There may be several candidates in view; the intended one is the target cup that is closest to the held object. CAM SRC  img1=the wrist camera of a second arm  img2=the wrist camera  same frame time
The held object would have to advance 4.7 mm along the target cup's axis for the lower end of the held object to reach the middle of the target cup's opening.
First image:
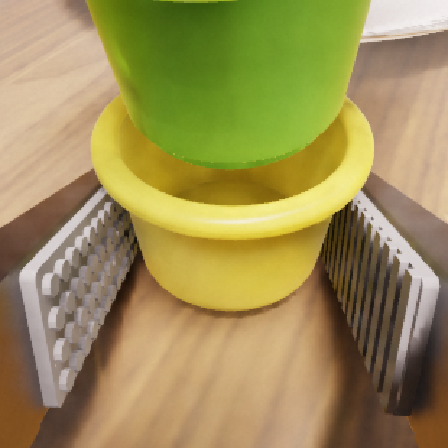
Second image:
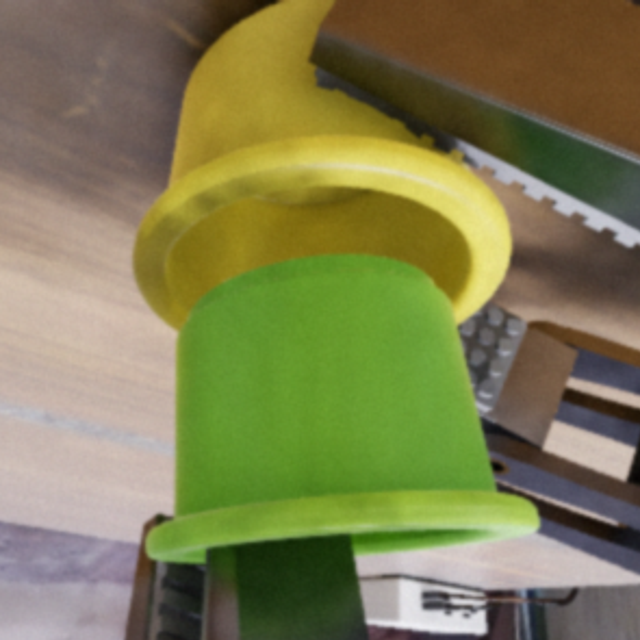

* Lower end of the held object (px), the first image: (234, 99)
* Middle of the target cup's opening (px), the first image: (231, 123)
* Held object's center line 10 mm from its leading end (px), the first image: (232, 51)
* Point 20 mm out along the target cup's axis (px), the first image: (233, 16)
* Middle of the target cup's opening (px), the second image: (311, 290)
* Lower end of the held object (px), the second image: (307, 316)
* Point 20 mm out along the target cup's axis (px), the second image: (309, 413)
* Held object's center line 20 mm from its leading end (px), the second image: (321, 446)
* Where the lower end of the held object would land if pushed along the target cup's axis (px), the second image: (307, 288)
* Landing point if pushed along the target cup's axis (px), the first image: (234, 121)
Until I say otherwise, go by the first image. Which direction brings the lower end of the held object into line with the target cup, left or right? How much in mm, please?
0.4 mm left
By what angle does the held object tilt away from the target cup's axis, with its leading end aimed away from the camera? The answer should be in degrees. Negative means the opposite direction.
8
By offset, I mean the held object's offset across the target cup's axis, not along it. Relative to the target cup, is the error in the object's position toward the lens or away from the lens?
Away from the lens
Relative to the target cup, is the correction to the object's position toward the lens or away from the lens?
Toward the lens
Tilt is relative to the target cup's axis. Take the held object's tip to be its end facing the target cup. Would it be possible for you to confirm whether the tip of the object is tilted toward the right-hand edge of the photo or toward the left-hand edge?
It is tilted toward the right-hand edge.
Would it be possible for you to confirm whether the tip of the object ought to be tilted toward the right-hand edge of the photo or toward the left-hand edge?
It ought to be tilted toward the left-hand edge.
